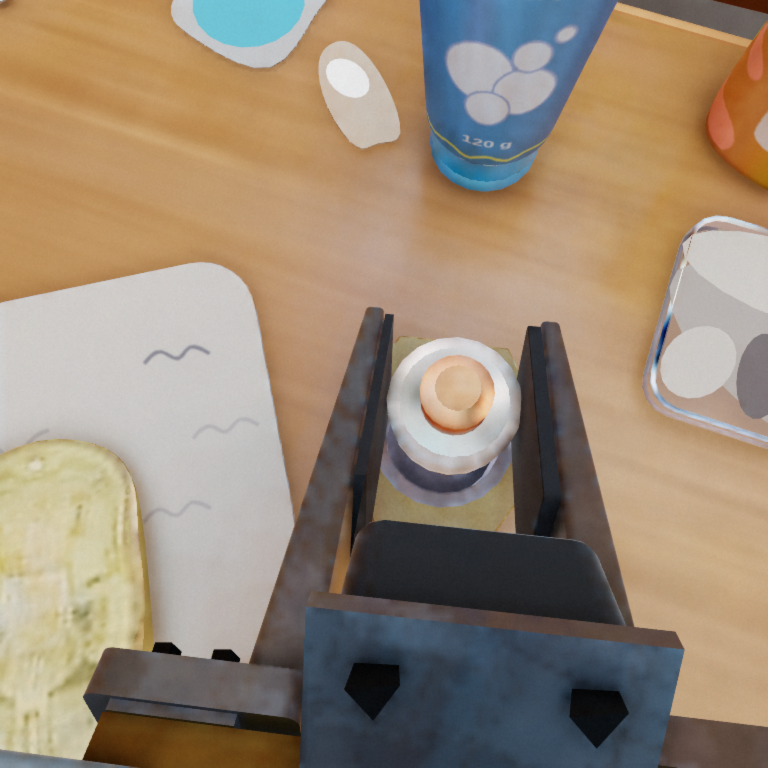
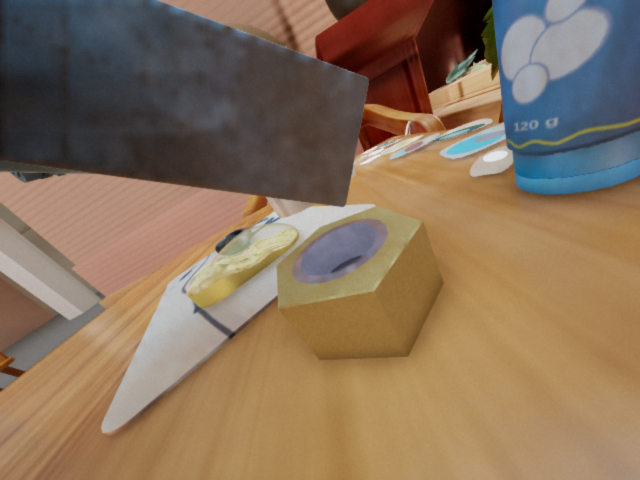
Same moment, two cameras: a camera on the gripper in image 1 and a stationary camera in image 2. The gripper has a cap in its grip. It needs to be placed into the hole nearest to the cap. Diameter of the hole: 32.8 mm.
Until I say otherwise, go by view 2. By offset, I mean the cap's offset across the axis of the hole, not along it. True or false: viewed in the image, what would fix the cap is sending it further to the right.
False

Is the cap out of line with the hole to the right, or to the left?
right

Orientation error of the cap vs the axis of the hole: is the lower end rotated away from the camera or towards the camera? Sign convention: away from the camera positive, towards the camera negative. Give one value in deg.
-1
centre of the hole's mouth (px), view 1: (443, 434)
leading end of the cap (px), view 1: (451, 413)
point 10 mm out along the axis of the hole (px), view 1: (445, 430)
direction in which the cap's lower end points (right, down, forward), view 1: [0.06, 0.19, 0.98]
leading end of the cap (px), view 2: (315, 193)
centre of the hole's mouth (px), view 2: (336, 246)
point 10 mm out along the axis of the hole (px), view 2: (325, 226)
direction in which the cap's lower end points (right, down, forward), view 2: [0.49, 0.80, 0.35]
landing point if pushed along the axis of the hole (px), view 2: (342, 243)
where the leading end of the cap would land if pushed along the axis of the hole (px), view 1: (446, 425)
